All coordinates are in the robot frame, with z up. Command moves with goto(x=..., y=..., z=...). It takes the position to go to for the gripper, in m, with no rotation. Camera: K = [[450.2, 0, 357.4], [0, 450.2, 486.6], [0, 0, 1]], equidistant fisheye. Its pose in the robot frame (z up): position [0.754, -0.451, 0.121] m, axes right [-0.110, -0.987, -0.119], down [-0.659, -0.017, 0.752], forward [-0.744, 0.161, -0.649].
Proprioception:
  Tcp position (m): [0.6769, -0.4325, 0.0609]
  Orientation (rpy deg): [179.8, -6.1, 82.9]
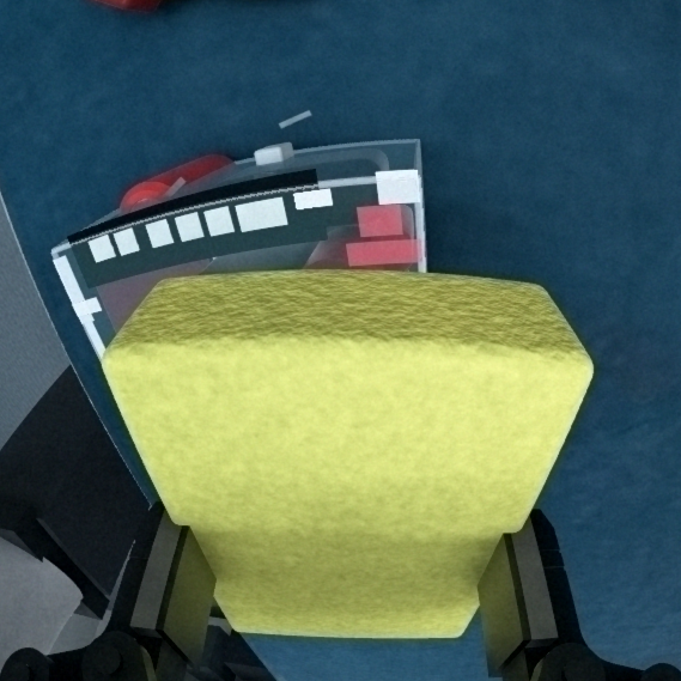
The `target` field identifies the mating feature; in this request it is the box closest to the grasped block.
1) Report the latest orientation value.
[179.8, -6.1, 82.9]

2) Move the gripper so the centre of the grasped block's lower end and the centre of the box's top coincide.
goto(x=0.6899, y=-0.4116, z=0.0565)
